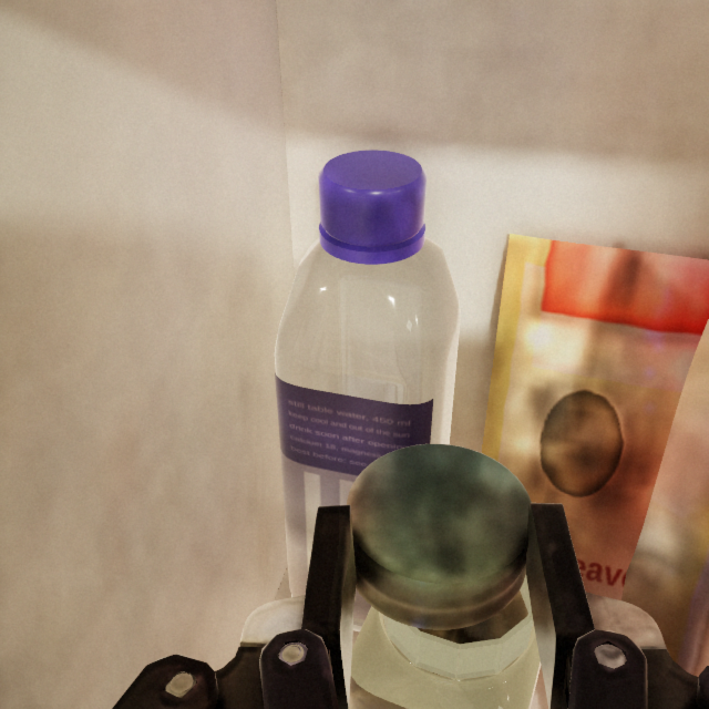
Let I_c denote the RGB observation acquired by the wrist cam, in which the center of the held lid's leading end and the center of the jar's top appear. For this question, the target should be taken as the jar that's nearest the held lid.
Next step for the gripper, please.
Move the held lid 7 mm right and 2 mm toward the camera. Then slide it straight on.
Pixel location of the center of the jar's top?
(459, 577)
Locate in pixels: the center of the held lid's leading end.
(435, 550)
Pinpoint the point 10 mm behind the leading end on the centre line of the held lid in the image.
(437, 522)
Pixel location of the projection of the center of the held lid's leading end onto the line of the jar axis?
(461, 560)
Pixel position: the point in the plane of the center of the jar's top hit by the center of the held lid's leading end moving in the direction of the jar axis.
(433, 567)
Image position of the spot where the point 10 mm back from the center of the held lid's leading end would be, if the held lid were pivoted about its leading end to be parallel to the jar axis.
(437, 523)
